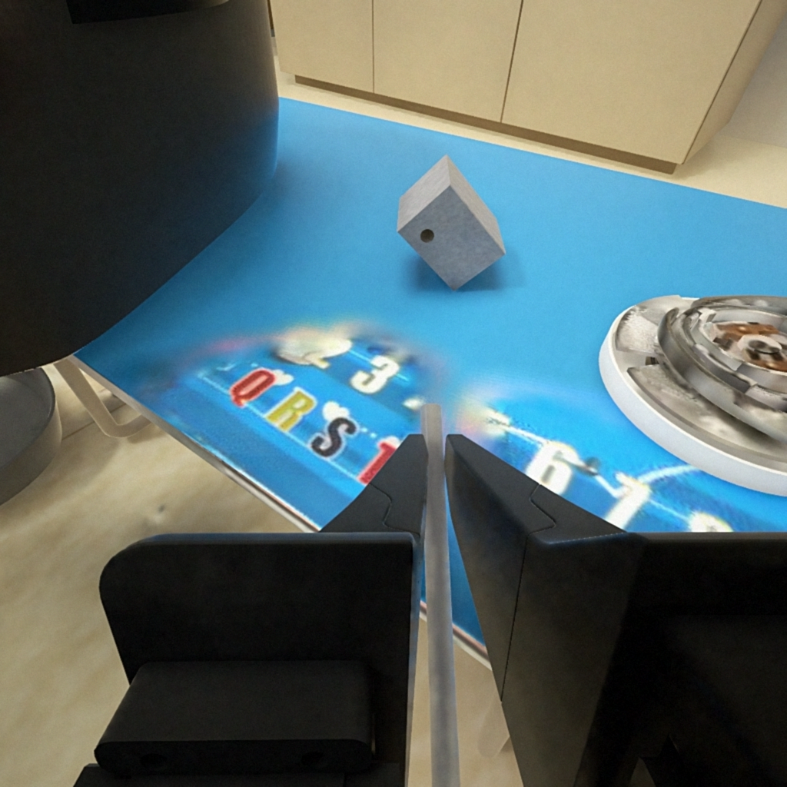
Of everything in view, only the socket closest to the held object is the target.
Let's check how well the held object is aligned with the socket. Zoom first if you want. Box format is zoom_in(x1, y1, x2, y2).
zoom_in(100, 100, 570, 570)
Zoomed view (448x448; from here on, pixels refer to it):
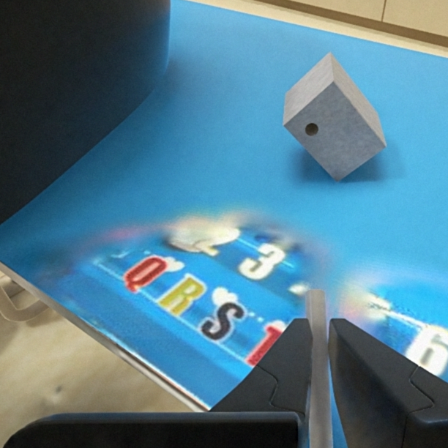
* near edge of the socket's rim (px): (311, 122)
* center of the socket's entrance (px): (311, 129)
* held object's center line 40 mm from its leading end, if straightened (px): (317, 420)
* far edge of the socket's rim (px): (311, 136)
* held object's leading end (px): (315, 292)
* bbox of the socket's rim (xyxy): [304, 123, 318, 135]
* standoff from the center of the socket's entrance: 121.3 mm
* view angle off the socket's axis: 26 degrees
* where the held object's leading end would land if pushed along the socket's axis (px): (311, 114)
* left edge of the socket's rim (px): (304, 129)

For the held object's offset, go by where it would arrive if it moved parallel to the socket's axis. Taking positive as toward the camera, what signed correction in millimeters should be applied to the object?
-8.3 mm

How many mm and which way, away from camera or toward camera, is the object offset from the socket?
8.3 mm toward the camera.
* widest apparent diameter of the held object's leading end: 20 px
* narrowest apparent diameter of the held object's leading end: 7 px

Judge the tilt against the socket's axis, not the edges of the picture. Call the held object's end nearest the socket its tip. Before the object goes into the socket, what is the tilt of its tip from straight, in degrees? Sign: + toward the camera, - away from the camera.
+21°

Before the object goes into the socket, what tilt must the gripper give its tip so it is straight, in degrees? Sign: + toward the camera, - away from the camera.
-21°
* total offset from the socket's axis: 8.3 mm
